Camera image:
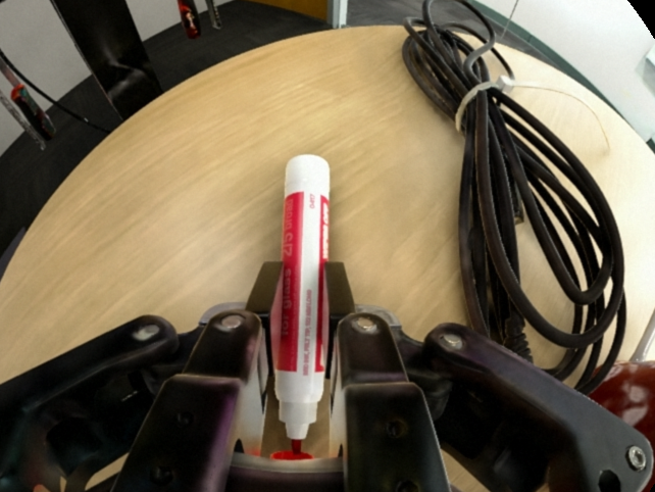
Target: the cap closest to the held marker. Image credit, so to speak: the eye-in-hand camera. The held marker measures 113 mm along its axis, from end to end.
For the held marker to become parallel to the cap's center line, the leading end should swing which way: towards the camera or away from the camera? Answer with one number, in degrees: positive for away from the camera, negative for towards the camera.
-3

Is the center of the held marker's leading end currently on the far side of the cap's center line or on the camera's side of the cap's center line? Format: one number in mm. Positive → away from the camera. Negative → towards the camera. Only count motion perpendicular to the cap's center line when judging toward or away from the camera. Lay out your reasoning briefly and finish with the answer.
Leading end at (296, 453), cap at (292, 457)
Gap along the axis ≈ 1.4 mm
Pushed straight in, it lands at (296, 457)
Its miss has a component of 0.3 px away from the camera
Scale that way ≈ 0.83 px/mm
Offset = 0.3 / 0.83 = 0.4 mm
So: 0.4

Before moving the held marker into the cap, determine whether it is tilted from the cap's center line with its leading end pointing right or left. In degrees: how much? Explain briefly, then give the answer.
Leading end at (296, 453)
50 mm back along its center line: (302, 316)
If it were straight, that would be at (301, 317)
The difference has a component of 1.5 px right
At about 2.8 px/mm, that's 1.5 / 2.8 = 0.5 mm
Its rear end leans asin(0.5 / 50) = 1° that way, so its leading end points left
So: 1 deg left

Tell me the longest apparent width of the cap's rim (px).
40

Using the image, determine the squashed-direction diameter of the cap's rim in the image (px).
11

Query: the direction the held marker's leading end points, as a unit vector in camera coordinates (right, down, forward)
[-0.05, 0.96, -0.29]
